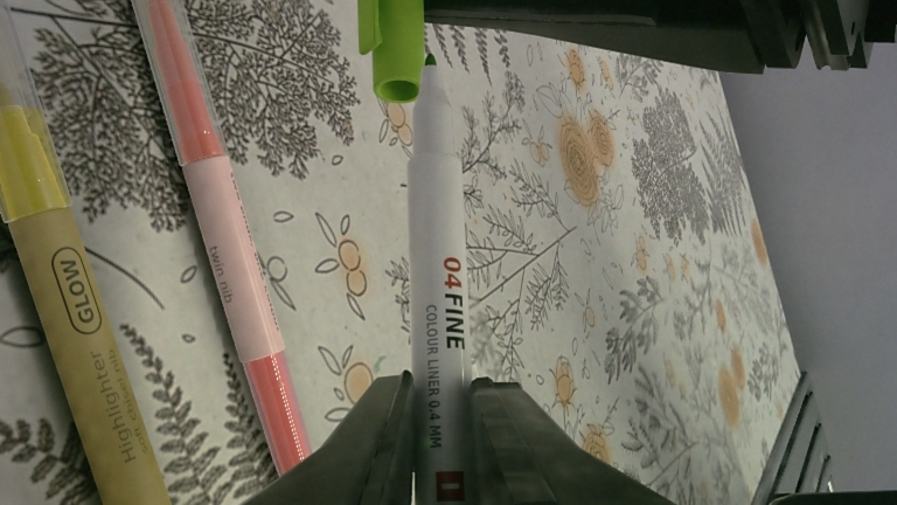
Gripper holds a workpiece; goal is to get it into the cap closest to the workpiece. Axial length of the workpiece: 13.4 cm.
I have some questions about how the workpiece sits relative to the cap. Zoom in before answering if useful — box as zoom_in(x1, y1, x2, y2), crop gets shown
zoom_in(290, 0, 570, 280)
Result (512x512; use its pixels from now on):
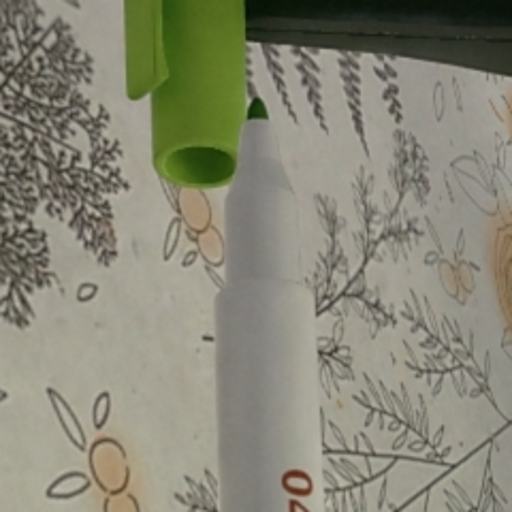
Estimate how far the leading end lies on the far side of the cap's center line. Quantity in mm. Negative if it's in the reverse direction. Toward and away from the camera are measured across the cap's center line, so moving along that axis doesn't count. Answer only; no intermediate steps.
-17
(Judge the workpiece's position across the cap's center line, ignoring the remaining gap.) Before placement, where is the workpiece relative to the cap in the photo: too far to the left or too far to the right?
It's too far to the right.
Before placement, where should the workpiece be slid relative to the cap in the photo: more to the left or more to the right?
It should be slid more to the left.
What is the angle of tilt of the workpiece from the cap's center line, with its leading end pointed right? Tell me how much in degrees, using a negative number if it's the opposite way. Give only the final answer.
0
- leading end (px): [256, 97]
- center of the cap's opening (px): [200, 165]
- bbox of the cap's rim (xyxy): [164, 146, 235, 183]
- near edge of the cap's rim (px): [199, 146]
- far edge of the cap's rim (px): [201, 183]
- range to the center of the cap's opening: 19.2 cm
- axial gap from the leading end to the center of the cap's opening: 2 mm
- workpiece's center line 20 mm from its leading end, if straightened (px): [262, 266]
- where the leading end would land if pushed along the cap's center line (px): [256, 80]
